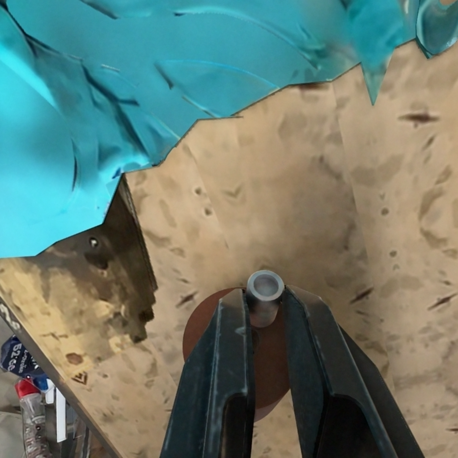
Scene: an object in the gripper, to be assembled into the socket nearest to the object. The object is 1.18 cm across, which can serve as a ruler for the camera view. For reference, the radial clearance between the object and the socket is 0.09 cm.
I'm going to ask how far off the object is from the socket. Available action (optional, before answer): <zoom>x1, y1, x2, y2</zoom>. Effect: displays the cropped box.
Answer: <zoom>190, 270, 300, 380</zoom>
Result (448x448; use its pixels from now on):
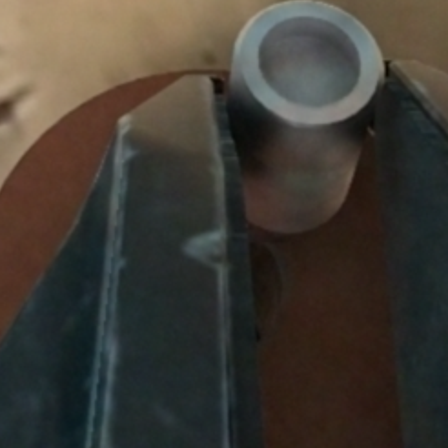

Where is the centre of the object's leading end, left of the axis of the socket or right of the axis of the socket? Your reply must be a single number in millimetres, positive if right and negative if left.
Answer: 4.0

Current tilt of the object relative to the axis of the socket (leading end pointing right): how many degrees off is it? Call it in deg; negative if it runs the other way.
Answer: 0.4

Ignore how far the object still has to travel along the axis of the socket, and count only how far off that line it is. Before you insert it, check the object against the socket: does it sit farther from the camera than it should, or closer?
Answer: Farther

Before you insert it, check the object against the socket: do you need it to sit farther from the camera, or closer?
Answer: Closer

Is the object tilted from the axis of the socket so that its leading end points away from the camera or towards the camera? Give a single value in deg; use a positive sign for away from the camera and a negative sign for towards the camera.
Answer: -0.6

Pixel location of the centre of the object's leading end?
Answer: (266, 239)

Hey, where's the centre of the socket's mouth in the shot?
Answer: (215, 284)

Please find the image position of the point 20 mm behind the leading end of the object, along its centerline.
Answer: (288, 148)

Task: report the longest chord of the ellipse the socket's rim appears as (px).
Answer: 137 px

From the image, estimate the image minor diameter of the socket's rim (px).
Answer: 131 px

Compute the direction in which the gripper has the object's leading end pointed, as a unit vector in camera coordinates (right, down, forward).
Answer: [-0.03, 0.66, 0.75]

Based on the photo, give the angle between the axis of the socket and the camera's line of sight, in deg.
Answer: 19.9°

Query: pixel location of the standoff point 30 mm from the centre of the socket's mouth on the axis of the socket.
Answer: (239, 154)

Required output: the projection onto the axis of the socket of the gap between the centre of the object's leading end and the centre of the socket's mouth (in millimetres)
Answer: 5.3 mm

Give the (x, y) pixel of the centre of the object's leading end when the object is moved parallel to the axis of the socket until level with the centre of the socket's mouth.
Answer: (261, 259)

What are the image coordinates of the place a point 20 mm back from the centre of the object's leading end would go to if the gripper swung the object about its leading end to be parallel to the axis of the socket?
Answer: (289, 151)
